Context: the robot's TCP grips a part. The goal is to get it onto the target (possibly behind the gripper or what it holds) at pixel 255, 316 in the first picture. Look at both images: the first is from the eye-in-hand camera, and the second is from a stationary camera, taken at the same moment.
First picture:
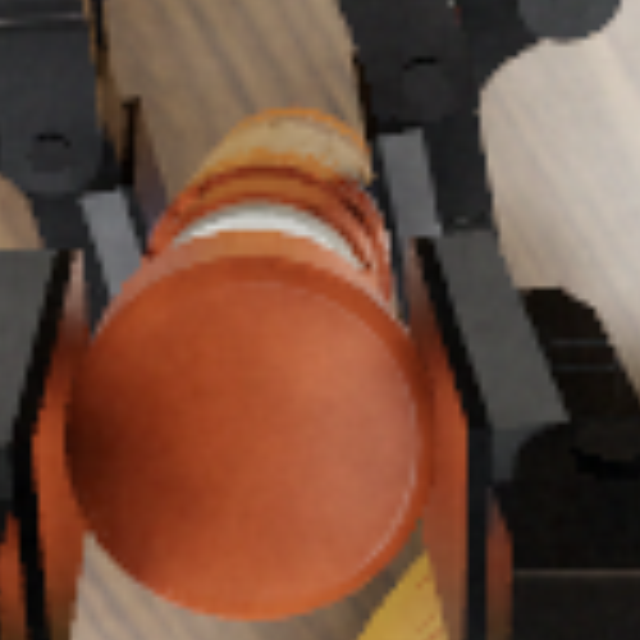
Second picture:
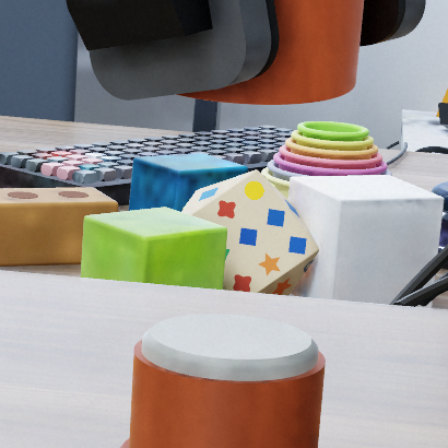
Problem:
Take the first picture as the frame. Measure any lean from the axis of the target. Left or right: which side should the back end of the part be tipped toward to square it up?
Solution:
Left
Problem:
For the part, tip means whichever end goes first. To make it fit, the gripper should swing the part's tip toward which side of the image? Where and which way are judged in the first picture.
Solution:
Right
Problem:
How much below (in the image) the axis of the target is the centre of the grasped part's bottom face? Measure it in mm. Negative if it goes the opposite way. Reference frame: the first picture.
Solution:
0
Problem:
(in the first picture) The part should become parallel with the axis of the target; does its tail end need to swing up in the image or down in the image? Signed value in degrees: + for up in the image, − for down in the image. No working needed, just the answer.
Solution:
-3
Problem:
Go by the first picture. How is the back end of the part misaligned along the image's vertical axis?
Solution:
Tilted up
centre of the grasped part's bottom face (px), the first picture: (248,389)
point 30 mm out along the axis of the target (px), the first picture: (232,380)
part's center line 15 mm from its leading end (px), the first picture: (250,421)
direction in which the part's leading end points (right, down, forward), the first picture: [0.01, 0.09, 1.00]
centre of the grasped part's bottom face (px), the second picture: (243,76)
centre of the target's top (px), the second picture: (231,334)
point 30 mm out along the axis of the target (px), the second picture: (249,100)
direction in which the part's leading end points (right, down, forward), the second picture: [-0.05, 0.90, 0.43]
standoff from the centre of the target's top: 33 mm
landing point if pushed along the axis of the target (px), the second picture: (223,336)
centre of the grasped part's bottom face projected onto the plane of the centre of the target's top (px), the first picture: (271,317)
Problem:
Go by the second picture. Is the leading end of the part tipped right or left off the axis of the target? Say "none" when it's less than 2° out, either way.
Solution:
none
